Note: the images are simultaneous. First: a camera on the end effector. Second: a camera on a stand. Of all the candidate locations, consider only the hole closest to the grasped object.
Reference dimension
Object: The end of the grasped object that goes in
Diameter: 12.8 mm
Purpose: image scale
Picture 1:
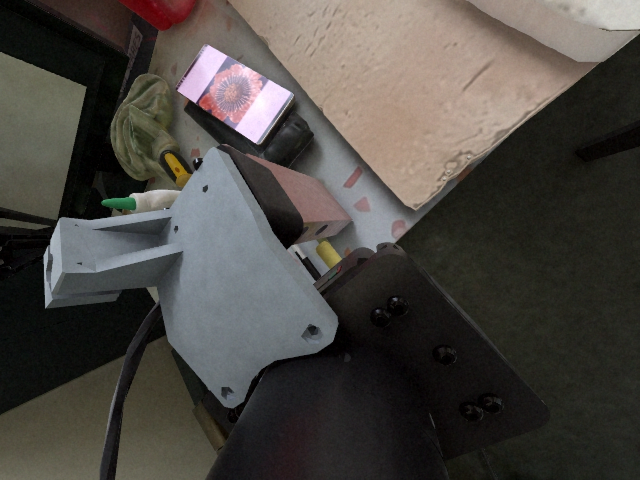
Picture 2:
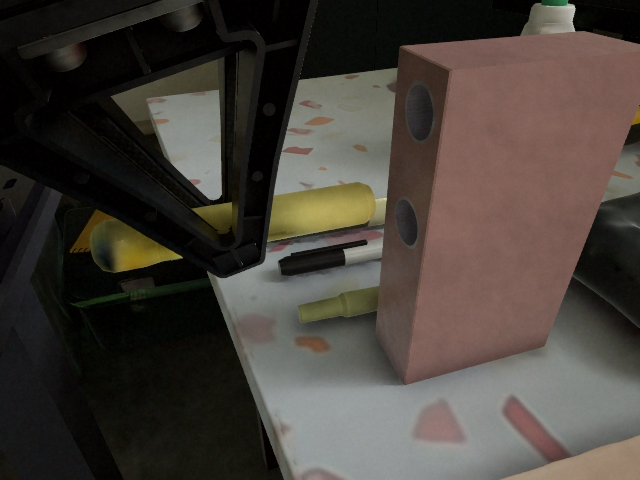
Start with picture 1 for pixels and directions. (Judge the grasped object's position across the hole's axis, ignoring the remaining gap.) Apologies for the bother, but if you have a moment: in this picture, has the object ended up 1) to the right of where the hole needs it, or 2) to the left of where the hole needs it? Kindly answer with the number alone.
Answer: 2
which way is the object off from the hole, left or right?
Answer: left
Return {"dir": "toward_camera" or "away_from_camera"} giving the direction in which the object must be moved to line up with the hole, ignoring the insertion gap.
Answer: {"dir": "away_from_camera"}
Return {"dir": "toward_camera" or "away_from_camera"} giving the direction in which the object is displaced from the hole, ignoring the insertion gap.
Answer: {"dir": "toward_camera"}
